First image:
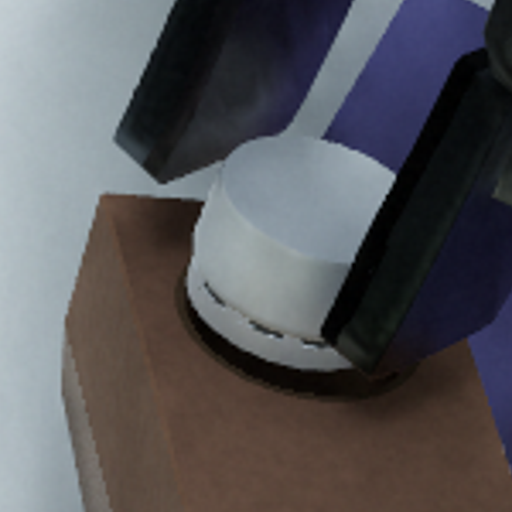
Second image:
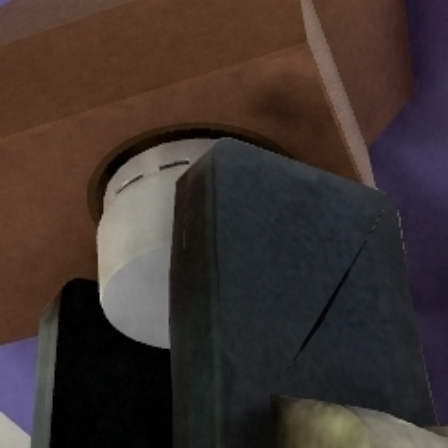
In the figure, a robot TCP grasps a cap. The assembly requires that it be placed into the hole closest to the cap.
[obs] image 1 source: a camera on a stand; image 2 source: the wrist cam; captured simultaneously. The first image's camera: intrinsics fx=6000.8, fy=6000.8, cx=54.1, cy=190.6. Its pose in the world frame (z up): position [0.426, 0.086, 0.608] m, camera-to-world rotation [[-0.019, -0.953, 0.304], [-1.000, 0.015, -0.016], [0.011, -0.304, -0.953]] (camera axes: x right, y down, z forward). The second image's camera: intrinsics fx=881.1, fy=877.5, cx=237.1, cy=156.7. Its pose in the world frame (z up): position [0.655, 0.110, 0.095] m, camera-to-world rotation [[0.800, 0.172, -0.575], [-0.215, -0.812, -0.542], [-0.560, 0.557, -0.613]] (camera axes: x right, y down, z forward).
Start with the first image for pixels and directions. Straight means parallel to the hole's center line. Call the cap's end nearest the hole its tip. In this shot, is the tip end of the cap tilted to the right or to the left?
It's tilted to the left.

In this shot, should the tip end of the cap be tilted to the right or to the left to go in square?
It should be tilted to the right.

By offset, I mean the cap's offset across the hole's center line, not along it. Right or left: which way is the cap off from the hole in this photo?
It's off to the left.

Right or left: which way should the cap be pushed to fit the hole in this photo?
It should be pushed to the right.

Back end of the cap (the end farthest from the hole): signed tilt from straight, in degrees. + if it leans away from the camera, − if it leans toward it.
3°

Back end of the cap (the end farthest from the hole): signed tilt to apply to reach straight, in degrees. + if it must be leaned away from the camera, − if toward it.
-3°
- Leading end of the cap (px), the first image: (286, 306)
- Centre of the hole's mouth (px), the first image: (299, 318)
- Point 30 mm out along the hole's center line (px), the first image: (375, 78)
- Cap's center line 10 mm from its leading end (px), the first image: (315, 226)
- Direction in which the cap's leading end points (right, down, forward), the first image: [-0.26, 0.79, 0.55]
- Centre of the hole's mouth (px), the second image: (197, 201)
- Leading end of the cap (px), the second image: (196, 199)
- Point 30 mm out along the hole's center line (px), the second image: (204, 446)
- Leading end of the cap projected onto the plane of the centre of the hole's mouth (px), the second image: (195, 192)
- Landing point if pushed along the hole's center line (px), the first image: (283, 315)
